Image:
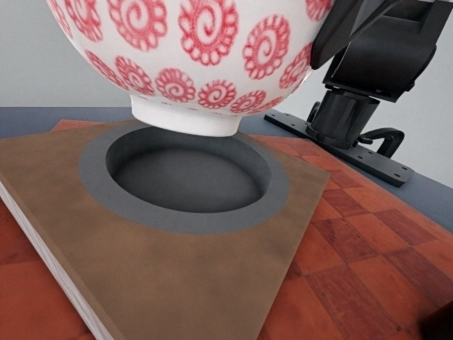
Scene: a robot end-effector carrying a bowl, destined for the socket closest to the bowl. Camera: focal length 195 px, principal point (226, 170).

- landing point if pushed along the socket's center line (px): (184, 151)
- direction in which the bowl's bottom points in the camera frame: [-0.21, 0.91, 0.35]
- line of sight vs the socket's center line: 61 degrees
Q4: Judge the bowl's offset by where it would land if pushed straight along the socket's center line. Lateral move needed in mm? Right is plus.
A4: 6.8 mm
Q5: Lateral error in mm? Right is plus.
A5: -6.8 mm
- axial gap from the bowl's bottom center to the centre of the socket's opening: 16.4 mm
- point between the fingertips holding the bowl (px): (304, 52)
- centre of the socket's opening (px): (196, 155)
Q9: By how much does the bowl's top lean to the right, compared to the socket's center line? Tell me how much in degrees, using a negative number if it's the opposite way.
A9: +1
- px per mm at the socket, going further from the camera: 0.9
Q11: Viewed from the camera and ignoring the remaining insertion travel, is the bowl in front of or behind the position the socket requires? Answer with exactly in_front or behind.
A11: behind
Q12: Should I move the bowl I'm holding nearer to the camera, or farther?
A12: I should move it nearer.
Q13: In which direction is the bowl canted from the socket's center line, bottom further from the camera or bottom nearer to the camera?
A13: nearer
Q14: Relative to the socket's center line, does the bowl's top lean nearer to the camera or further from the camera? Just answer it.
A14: further
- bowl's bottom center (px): (187, 122)
